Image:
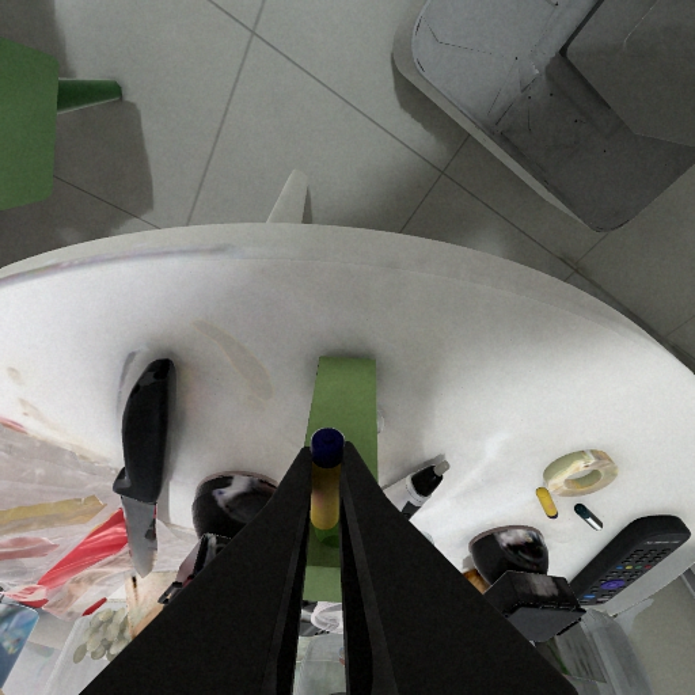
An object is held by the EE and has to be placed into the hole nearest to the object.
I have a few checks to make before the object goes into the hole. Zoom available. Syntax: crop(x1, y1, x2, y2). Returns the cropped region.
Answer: crop(250, 450, 390, 590)
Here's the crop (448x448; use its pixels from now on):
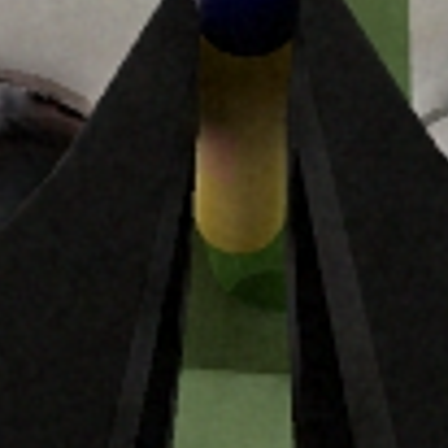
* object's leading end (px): [239, 212]
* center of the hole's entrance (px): [277, 238]
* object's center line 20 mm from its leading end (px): [244, 102]
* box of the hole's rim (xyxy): [206, 170, 347, 312]
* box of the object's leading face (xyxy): [194, 170, 284, 257]
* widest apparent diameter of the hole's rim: 142 px
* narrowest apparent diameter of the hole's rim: 140 px
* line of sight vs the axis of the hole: 26 degrees
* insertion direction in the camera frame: [-0.04, 0.79, 0.62]
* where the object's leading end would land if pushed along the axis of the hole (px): [239, 230]
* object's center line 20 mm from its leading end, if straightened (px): [239, 111]

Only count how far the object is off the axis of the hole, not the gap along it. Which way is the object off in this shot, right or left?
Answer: It's off to the left.

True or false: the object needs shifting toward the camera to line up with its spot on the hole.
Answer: True

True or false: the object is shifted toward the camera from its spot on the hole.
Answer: False

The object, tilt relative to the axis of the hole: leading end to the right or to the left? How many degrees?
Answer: 1 degree left

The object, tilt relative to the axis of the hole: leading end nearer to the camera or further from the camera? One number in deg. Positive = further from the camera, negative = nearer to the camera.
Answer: -3

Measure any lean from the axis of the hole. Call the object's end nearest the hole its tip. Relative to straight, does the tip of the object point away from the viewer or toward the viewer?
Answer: toward
